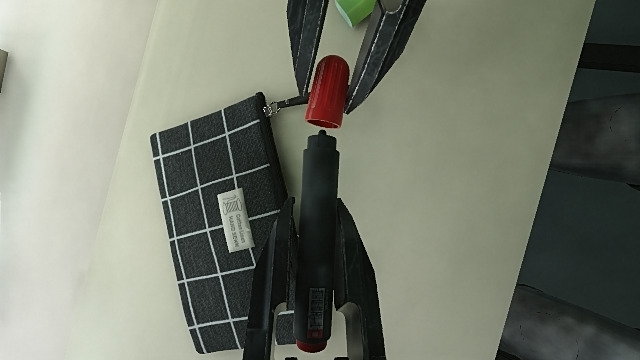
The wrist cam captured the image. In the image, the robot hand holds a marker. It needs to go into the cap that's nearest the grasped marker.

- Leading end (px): [322, 129]
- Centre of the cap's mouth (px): [322, 124]
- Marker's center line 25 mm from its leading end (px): [320, 176]
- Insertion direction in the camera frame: [0.19, -0.98, -0.02]
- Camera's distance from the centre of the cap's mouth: 14.3 cm
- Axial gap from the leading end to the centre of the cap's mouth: 3 mm
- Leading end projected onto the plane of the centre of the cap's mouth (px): [323, 124]
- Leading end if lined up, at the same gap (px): [321, 129]
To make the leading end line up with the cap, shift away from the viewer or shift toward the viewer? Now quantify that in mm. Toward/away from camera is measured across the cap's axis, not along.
Hard to tell from this view: somewhere between 7 mm toward and 5 mm away. A closer look or another angle would help.
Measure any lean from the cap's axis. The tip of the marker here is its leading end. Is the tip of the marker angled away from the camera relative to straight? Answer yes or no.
yes
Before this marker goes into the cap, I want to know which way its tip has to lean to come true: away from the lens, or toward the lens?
Toward the lens
